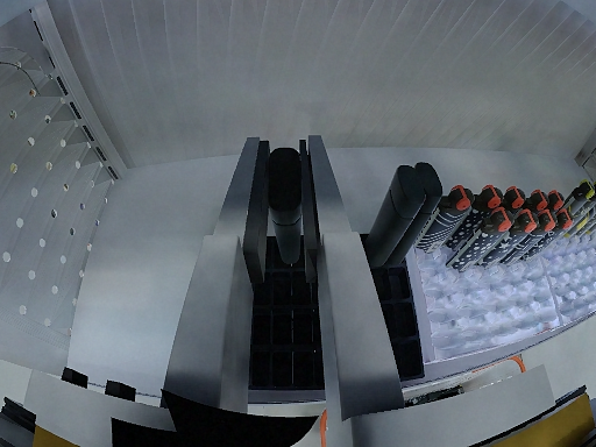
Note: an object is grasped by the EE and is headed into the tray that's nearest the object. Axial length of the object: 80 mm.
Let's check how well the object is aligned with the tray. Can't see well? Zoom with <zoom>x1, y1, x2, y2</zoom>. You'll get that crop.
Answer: <zoom>160, 30, 440, 310</zoom>
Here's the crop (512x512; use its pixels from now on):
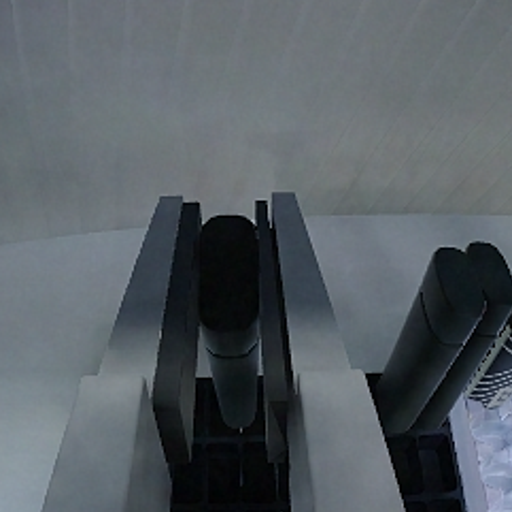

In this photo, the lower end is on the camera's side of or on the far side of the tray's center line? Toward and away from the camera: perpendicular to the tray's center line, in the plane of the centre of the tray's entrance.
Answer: Camera's side

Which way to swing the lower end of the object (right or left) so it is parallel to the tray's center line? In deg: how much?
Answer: 0 degrees

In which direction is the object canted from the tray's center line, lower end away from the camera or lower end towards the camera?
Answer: Away

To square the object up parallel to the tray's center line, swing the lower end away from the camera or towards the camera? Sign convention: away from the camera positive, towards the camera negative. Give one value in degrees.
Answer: -14
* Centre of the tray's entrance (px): (240, 407)
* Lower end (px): (238, 393)
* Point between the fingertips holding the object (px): (228, 228)
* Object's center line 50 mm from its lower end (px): (233, 334)
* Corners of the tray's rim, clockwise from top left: (108, 383), (375, 377), (383, 431), (100, 437)
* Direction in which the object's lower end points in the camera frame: [-0.01, 0.33, 0.94]
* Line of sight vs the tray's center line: 28 degrees
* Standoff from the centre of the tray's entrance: 15.3 mm
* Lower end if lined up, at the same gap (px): (238, 385)
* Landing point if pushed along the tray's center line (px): (240, 416)
